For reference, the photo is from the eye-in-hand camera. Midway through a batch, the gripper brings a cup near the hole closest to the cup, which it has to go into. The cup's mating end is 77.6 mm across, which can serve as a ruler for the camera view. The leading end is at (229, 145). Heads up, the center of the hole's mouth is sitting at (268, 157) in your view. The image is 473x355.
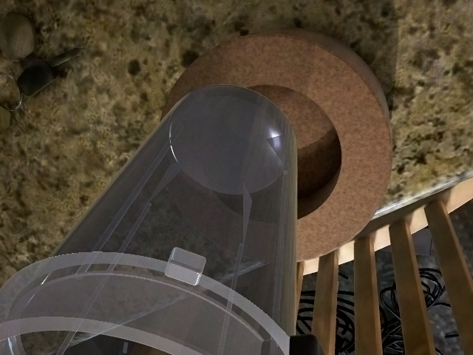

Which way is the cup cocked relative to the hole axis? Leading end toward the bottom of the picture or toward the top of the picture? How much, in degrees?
up, 15 degrees

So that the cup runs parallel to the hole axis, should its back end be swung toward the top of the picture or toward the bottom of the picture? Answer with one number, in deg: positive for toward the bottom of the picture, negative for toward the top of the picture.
-15

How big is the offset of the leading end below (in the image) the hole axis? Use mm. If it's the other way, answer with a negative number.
-9.7

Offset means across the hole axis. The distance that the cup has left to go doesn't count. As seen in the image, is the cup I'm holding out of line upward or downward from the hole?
upward

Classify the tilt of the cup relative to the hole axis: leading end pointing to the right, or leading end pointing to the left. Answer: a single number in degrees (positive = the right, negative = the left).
-4

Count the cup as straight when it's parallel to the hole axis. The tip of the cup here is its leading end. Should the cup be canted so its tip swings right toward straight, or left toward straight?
Right

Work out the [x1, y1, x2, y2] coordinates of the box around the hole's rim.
[200, 84, 341, 223]

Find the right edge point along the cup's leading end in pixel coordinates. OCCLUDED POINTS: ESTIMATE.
(296, 147)

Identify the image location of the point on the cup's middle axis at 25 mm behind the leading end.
(220, 171)

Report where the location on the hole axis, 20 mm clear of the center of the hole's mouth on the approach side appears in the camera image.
(260, 167)

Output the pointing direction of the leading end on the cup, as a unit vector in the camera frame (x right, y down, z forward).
[0.18, -0.56, 0.81]

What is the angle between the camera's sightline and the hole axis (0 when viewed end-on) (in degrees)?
20 degrees

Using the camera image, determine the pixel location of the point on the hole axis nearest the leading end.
(262, 165)

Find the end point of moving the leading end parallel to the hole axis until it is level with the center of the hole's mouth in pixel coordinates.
(237, 138)
